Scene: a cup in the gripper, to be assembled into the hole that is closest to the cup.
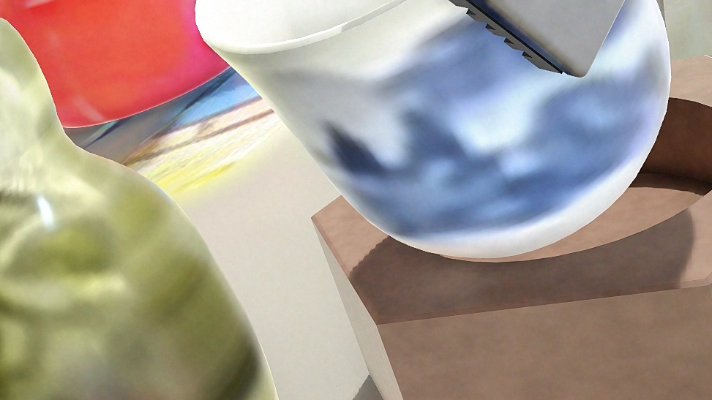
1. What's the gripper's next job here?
Tilt the cup's top 11.4 degrees right and 14.7 degrees away from the camera, pivoting on its bottom. Shift the cup 4.4 mm right and 13.5 mm away from the camera. Then guide it straight in.
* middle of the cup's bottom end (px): (531, 169)
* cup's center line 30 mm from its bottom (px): (456, 41)
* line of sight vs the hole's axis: 64.8 degrees
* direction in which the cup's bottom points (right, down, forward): [0.55, 0.63, 0.55]
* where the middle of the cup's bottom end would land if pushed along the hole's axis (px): (542, 209)
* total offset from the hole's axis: 14.2 mm
